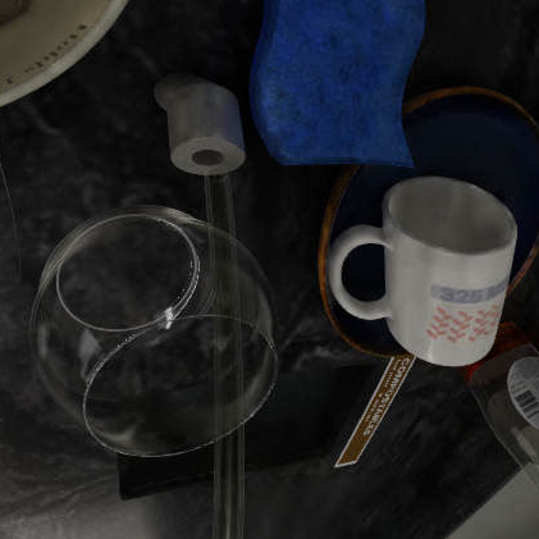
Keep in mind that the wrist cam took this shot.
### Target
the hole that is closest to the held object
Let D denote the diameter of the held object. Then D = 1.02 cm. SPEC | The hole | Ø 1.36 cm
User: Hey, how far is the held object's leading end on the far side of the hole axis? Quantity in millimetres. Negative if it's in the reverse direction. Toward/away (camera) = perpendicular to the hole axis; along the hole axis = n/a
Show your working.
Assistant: Leading end at (216, 174), hole at (208, 158)
Gap along the axis ≈ 7.3 mm
Pushed straight in, it lands at (215, 160)
Its miss has a component of 2.6 px to the far side
Scale that way ≈ 1.19 px/mm
Offset = 2.6 / 1.19 = 2.2 mm
Answer: 2.2

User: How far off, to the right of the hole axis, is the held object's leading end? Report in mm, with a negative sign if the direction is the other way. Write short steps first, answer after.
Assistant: Leading end at (216, 174), hole at (208, 158)
Gap along the axis ≈ 7.3 mm
Pushed straight in, it lands at (215, 160)
Its miss has a component of 6.8 px right
Scale that way ≈ 2.43 px/mm
Offset = 6.8 / 2.43 = 2.8 mm
Answer: 2.8

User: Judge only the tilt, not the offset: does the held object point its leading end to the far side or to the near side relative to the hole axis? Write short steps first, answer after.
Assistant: If it were straight, the held object would be seen about 59° from end-on
It's seen about 47° from end-on
Its tail end leans 59 - 47 = 12° to the near side, so its leading end points to the far side
Answer: far side

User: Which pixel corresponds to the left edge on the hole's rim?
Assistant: (191, 158)

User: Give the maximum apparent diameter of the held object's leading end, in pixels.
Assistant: 25 px

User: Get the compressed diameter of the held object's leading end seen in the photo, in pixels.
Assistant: 16 px

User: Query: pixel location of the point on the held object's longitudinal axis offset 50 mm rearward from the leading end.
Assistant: (224, 270)

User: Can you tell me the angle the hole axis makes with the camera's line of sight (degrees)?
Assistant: 57 degrees

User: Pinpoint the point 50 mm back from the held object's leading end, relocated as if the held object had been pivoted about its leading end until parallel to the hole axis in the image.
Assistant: (224, 281)

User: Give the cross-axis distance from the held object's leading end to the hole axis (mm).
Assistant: 3.6 mm
